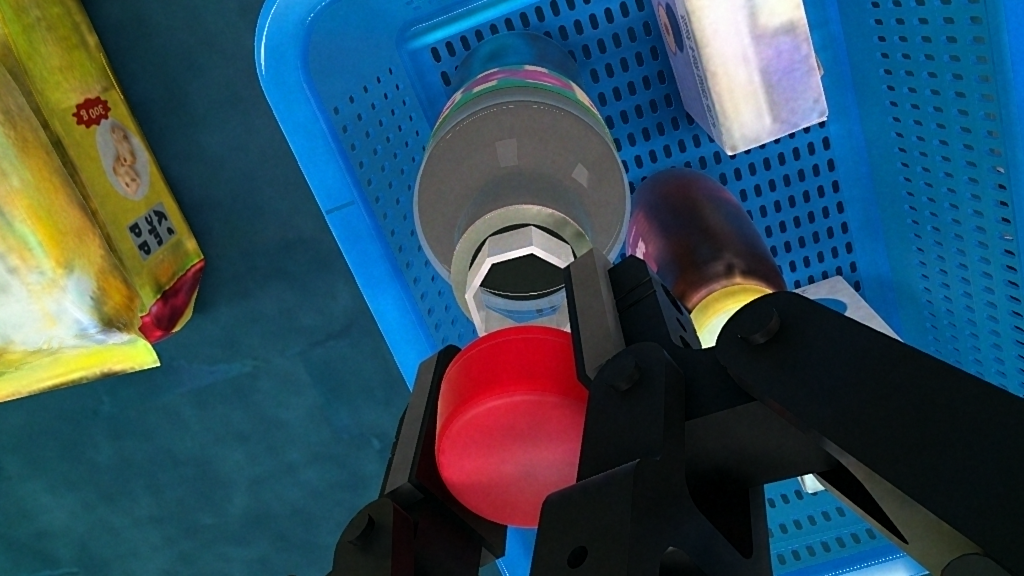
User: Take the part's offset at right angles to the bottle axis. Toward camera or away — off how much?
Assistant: 1.5 mm away from the camera.

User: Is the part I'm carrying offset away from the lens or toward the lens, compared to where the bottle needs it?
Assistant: It's offset away from the lens.

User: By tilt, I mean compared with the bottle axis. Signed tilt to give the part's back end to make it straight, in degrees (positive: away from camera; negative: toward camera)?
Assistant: -6°

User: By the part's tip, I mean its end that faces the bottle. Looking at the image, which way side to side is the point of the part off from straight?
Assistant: Right

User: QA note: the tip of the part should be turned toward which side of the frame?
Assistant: Left

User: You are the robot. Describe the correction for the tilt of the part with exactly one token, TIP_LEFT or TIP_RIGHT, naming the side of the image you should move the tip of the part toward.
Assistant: TIP_LEFT
